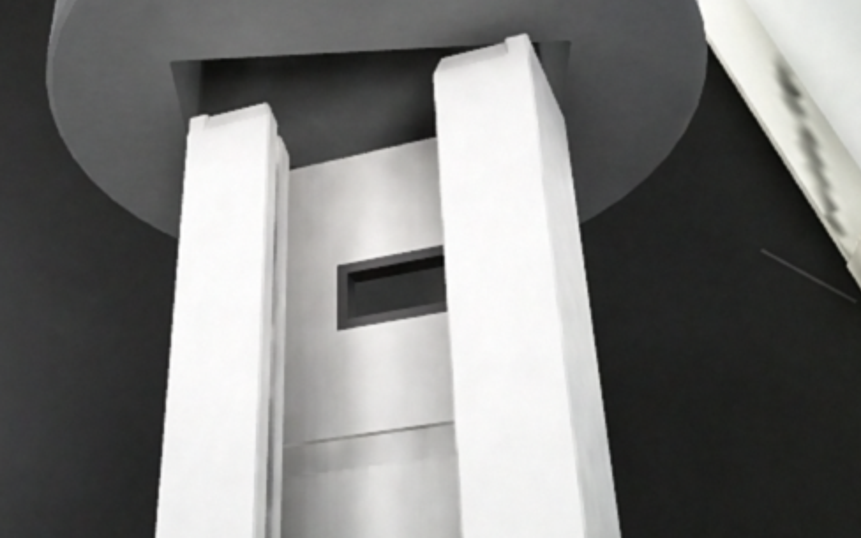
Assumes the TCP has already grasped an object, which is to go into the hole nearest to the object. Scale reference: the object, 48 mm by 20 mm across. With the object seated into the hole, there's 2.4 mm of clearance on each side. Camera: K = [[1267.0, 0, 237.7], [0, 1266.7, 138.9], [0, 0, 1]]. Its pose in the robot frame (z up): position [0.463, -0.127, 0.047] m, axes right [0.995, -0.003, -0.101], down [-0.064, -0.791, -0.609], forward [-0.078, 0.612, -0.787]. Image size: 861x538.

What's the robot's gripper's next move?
Turn the object 18.8° clockwise, as seen from its rear end. Then guide it straight in.
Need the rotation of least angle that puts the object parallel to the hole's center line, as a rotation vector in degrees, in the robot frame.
[-2, 0, 1]
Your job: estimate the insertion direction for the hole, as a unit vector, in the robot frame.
[0.03, 1.00, 0.00]
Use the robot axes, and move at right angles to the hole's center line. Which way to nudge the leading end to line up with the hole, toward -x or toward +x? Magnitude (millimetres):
-x, 0.6 mm
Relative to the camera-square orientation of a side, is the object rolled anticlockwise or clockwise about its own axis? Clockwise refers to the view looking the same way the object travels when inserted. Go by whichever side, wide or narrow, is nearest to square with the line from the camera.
Anticlockwise
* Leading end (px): (374, 117)
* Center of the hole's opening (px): (369, 109)
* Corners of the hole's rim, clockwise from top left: (169, 61), (571, 40), (555, 154), (194, 170)
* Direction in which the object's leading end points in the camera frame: [0.04, -0.81, 0.58]
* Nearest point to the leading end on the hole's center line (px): (370, 117)
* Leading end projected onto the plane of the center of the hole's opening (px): (374, 110)
